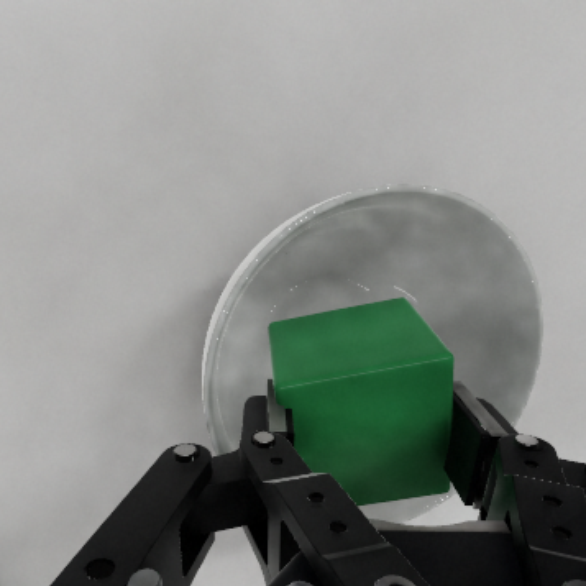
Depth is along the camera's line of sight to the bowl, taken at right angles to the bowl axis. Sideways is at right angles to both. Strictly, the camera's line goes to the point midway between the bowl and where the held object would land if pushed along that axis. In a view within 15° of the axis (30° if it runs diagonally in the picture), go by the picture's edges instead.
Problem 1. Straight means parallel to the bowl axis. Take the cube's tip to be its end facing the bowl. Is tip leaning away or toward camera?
away
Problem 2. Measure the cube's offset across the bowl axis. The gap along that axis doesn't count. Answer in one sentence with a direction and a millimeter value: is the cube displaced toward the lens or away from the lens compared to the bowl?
It is displaced 27.5 mm toward the lens.
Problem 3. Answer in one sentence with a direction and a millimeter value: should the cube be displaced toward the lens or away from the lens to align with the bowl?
It should be displaced 27.5 mm away from the lens.
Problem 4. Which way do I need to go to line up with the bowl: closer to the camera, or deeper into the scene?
Deeper into the scene.
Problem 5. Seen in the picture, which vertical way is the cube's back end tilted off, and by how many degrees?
Down, 14°
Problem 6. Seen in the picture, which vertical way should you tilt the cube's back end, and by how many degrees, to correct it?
Up, 14°
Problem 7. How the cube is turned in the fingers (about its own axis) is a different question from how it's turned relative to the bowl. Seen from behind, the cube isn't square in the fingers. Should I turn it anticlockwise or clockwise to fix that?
clockwise
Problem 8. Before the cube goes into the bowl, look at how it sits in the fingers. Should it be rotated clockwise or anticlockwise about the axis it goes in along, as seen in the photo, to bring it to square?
It should be rotated clockwise.
